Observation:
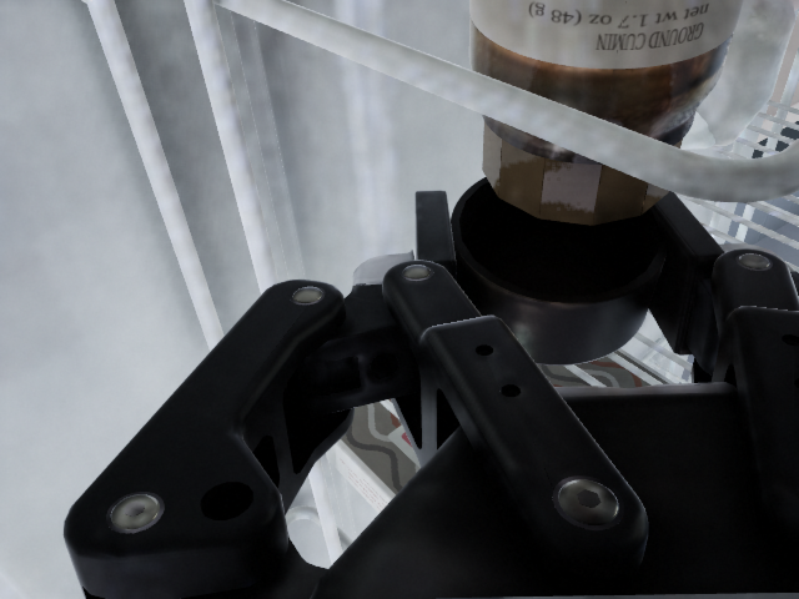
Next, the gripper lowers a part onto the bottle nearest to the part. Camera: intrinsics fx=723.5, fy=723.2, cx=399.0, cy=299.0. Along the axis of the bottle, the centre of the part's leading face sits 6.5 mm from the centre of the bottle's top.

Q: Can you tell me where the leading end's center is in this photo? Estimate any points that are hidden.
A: (557, 226)
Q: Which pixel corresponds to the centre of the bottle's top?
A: (575, 168)
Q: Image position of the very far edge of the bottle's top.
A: (581, 120)
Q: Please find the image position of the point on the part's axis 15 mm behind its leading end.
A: (548, 278)
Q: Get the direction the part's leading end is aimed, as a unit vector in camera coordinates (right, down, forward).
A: [-0.02, -0.69, -0.72]
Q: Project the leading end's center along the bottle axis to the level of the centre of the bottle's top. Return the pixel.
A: (560, 200)
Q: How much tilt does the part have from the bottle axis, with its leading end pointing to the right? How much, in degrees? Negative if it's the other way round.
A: 2
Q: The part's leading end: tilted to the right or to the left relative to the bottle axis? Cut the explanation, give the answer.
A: Right
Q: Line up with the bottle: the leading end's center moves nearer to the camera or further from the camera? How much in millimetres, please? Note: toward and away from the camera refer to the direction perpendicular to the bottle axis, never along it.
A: Further, 11.8 mm
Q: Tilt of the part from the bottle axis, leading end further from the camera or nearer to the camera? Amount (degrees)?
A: Nearer, 2°
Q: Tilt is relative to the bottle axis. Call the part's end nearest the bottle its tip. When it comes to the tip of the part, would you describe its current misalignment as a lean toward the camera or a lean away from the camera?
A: Toward
